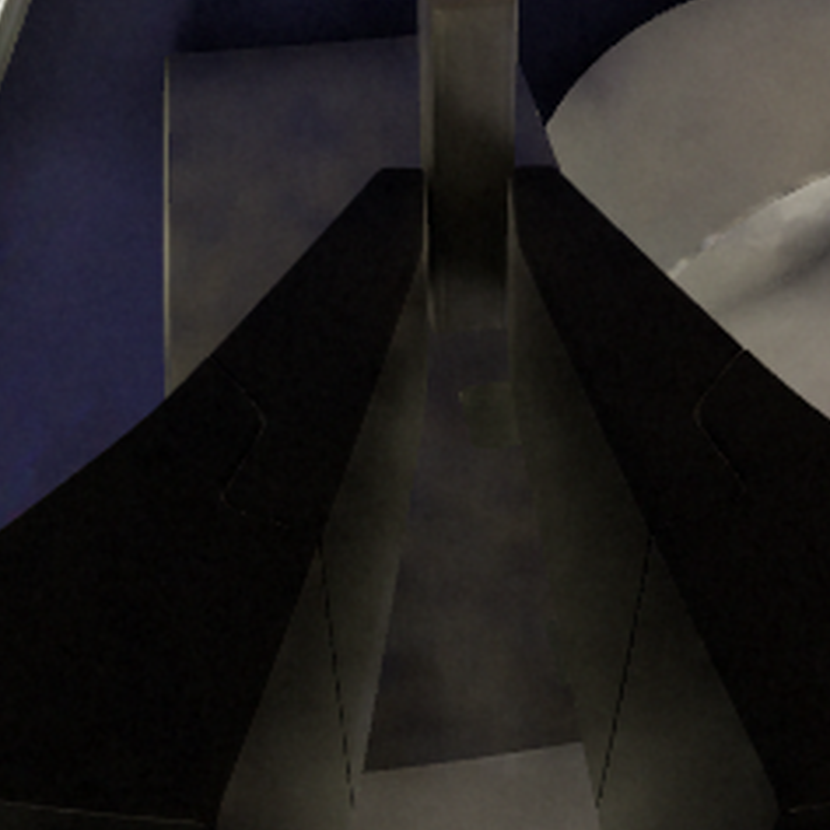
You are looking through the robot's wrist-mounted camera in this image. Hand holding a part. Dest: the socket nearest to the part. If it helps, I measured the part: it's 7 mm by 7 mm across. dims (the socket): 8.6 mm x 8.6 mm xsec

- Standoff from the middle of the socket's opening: 13.8 mm
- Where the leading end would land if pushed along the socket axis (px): (465, 411)

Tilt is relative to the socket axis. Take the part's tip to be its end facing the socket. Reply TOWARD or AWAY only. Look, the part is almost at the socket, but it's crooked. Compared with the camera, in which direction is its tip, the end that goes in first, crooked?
TOWARD

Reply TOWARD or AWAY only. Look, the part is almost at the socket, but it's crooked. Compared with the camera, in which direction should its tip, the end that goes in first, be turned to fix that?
AWAY

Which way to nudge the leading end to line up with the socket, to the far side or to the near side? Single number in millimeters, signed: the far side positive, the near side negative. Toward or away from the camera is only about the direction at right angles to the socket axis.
-0.1
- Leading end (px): (466, 309)

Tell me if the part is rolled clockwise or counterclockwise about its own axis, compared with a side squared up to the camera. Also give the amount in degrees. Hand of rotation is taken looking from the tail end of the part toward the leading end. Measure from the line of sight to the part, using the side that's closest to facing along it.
Counterclockwise, 10.2°

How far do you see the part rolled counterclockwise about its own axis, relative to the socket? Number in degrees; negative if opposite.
-0.1

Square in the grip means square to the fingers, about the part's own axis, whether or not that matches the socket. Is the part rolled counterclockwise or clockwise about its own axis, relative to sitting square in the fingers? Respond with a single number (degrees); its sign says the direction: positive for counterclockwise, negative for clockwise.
+9.0
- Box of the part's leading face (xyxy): [421, 281, 513, 337]
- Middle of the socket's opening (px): (510, 412)
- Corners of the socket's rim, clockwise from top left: (457, 386), (545, 375), (565, 438), (473, 451)
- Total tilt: 4.3°
